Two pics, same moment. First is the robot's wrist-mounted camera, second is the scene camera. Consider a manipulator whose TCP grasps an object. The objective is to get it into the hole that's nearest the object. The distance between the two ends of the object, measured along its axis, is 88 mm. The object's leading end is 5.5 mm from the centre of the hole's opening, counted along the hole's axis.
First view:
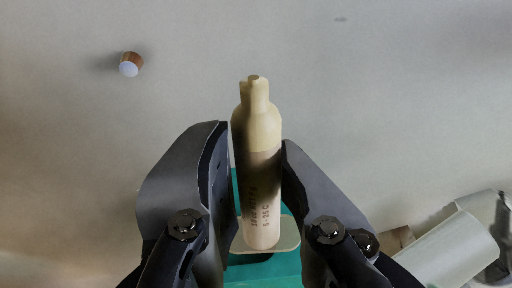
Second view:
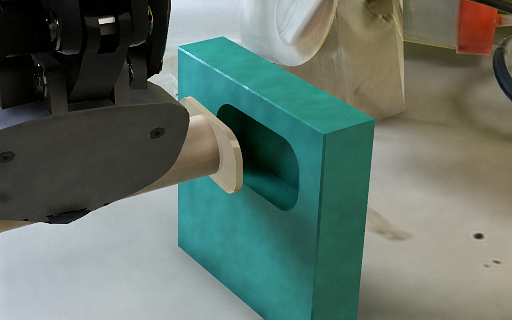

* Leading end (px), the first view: (261, 234)
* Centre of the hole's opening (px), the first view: (235, 243)
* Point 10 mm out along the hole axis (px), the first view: (231, 233)
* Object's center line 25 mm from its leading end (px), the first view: (260, 202)
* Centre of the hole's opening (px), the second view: (255, 156)
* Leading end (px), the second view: (212, 143)
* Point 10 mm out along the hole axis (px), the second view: (227, 164)
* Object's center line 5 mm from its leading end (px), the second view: (197, 146)
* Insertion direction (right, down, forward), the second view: [0.81, -0.24, 0.53]
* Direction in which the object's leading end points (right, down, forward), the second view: [0.88, -0.24, 0.42]
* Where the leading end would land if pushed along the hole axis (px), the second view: (227, 138)
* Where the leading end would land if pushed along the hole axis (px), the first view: (263, 240)

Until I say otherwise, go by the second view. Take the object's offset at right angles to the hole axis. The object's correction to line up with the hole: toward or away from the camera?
Toward

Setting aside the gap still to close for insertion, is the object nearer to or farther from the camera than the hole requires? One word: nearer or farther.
farther

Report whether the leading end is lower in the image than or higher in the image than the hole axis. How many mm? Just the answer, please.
7.5 mm higher

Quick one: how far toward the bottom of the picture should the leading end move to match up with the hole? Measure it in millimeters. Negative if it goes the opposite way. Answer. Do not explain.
7.5

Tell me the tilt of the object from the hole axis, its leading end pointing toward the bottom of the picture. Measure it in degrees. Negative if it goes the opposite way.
1

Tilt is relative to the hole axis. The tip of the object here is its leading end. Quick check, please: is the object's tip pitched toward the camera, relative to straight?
Yes

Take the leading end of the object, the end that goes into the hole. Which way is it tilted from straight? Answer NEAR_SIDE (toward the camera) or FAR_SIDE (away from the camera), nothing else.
NEAR_SIDE
